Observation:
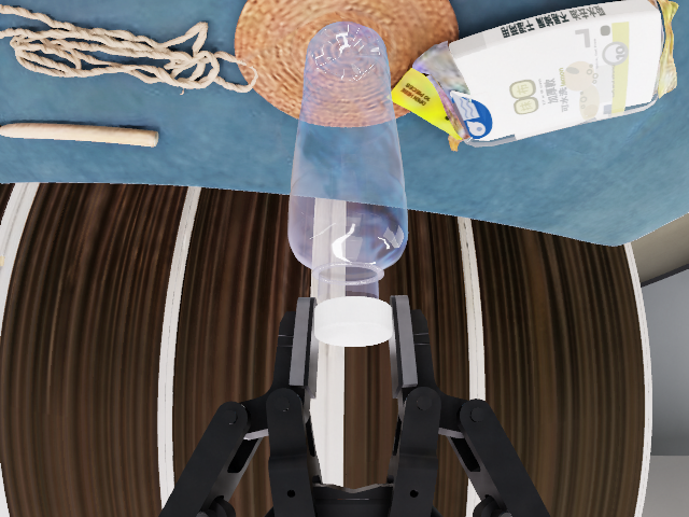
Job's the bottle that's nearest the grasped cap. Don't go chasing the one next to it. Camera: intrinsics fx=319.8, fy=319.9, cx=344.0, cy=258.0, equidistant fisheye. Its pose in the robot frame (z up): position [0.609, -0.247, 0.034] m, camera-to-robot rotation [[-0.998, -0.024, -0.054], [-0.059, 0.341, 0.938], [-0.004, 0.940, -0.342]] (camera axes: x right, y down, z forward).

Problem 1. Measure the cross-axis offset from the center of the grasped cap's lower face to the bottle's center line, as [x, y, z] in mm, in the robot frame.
[1.9, 2.5, 0.0]

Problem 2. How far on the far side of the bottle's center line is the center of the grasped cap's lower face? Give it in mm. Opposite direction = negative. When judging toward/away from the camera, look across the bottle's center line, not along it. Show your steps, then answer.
Leading end at (353, 311), bottle at (348, 276)
Gap along the axis ≈ 15.7 mm
Pushed straight on, it lands at (353, 274)
Its miss has a component of 1.6 px closer to the camera
Scale that way ≈ 0.69 px/mm
Offset = 1.6 / 0.69 = 2.3 mm
Answer: -2.3

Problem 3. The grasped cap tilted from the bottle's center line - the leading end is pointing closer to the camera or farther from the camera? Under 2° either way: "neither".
Farther

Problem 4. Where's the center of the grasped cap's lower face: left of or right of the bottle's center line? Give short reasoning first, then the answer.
Leading end at (353, 311), bottle at (348, 276)
Gap along the axis ≈ 15.7 mm
Pushed straight on, it lands at (353, 274)
Its miss has a component of 4.9 px right
Scale that way ≈ 2.37 px/mm
Offset = 4.9 / 2.37 = 2.1 mm
Answer: Right

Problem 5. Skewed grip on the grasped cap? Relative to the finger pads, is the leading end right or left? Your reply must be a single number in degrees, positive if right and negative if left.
0

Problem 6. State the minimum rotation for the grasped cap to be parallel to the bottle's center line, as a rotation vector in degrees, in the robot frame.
[-11, -1, 0]

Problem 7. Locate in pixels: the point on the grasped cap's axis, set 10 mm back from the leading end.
(353, 335)

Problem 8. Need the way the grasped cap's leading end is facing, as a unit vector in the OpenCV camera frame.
[0.00, -0.86, 0.51]

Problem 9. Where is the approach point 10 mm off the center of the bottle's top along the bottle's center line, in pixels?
(348, 299)
